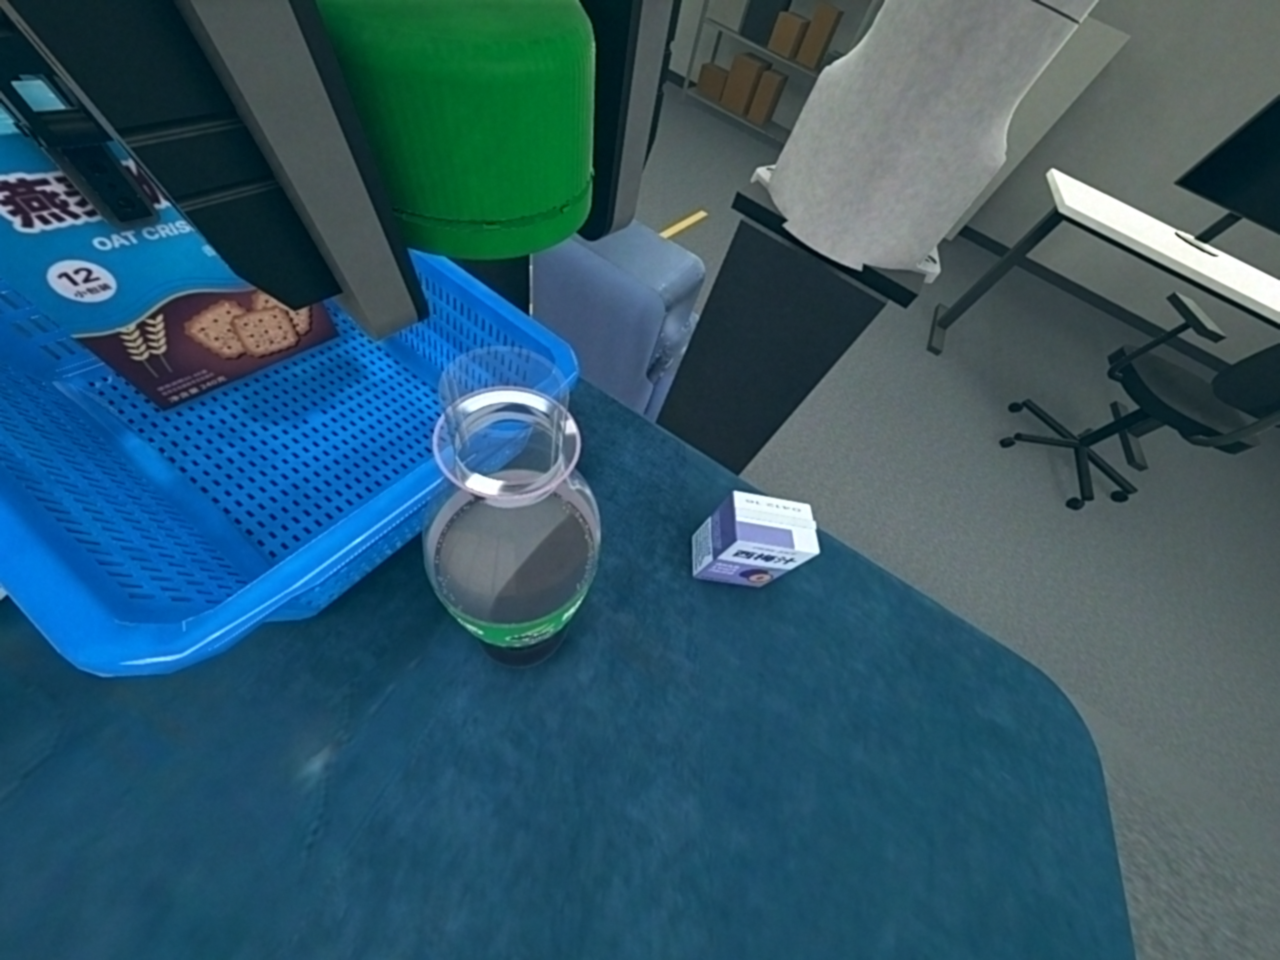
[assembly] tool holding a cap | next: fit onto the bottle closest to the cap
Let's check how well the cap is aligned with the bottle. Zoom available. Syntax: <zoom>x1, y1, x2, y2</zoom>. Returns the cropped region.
<zoom>140, 0, 730, 590</zoom>
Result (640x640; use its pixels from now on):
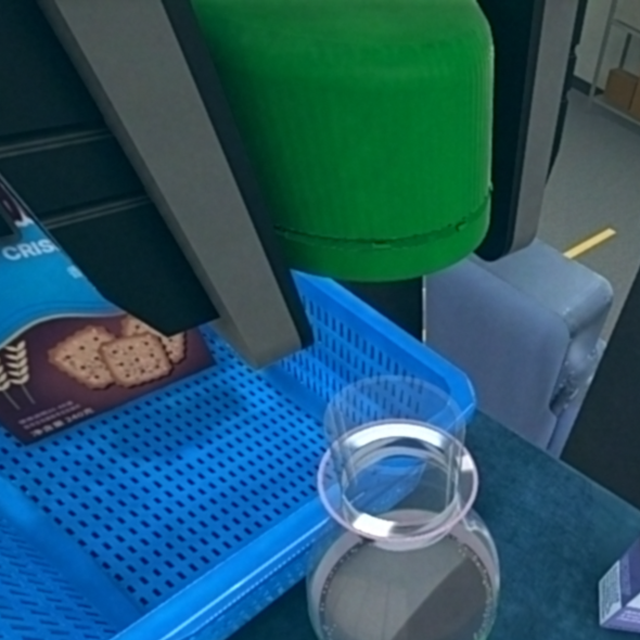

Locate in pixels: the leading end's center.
(361, 200)

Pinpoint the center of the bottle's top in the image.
(397, 421)

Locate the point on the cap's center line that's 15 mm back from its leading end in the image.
(324, 9)

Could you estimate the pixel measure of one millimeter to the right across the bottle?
5.7

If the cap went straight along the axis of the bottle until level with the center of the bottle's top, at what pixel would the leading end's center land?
(384, 408)

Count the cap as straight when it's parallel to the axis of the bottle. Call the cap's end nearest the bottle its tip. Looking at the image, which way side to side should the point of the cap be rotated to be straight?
Left

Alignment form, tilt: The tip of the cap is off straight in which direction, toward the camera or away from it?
The tip is off straight by 3.2° away from the camera.

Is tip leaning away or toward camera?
away

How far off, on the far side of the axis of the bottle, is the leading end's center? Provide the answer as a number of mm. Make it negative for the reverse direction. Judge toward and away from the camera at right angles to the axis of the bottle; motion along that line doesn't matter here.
3.4

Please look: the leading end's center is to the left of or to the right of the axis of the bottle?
left

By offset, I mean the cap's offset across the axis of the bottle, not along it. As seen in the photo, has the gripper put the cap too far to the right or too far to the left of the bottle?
It has put it too far to the left.
